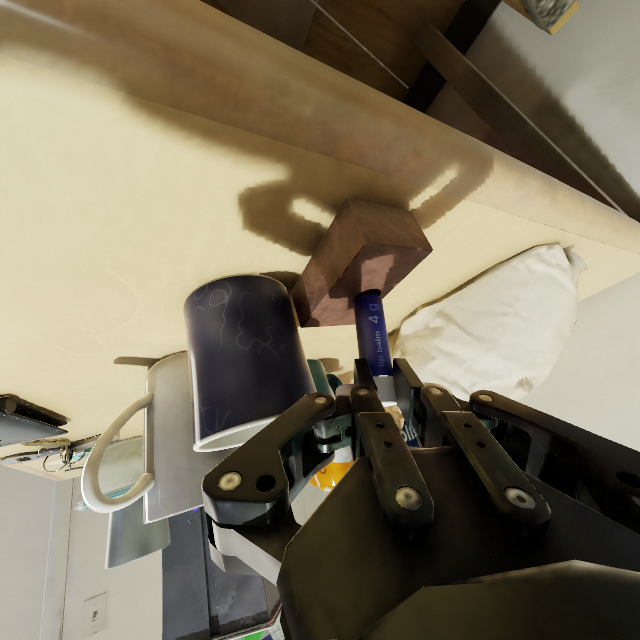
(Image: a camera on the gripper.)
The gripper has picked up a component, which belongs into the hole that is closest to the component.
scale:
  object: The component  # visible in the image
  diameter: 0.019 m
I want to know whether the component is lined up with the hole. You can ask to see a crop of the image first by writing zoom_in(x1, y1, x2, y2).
zoom_in(290, 240, 440, 390)
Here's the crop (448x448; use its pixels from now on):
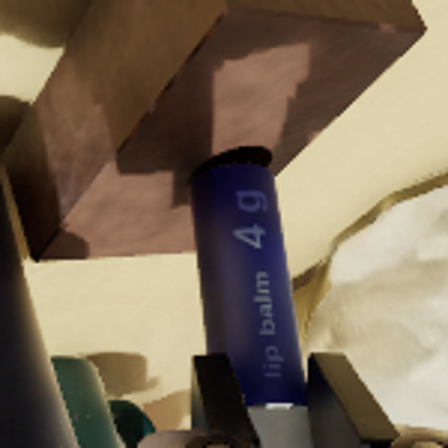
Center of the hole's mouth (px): (229, 171)
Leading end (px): (231, 182)
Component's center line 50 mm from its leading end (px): (259, 405)
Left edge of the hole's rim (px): (187, 188)
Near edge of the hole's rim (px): (221, 152)
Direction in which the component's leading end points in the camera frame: [-0.05, -0.91, 0.40]
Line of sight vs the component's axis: 63°
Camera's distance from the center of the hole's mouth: 19.5 cm
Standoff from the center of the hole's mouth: 3 mm
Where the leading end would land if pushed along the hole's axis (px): (227, 171)

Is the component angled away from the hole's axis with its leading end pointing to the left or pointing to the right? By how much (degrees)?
Right, 13°

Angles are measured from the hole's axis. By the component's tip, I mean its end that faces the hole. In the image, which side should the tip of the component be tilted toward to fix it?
Left
